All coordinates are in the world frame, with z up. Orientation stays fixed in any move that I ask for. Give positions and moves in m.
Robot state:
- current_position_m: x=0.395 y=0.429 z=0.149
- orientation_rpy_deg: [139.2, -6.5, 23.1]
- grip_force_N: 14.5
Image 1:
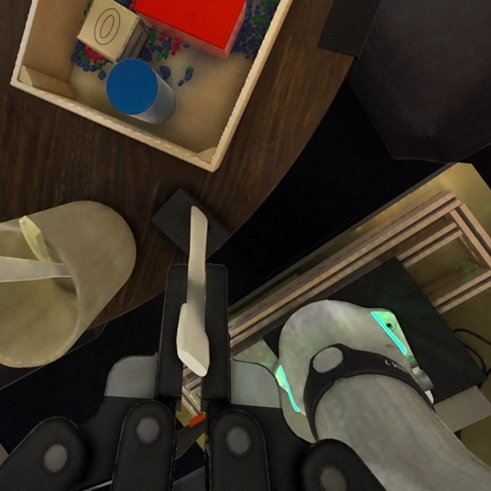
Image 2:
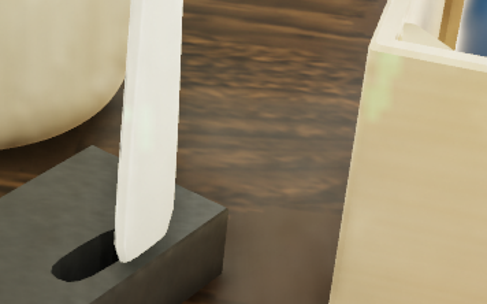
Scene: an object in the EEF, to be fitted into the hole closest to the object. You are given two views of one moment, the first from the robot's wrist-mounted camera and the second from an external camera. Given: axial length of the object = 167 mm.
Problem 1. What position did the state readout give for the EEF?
x=0.395 y=0.429 z=0.149

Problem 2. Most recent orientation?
[139.2, -6.5, 23.1]
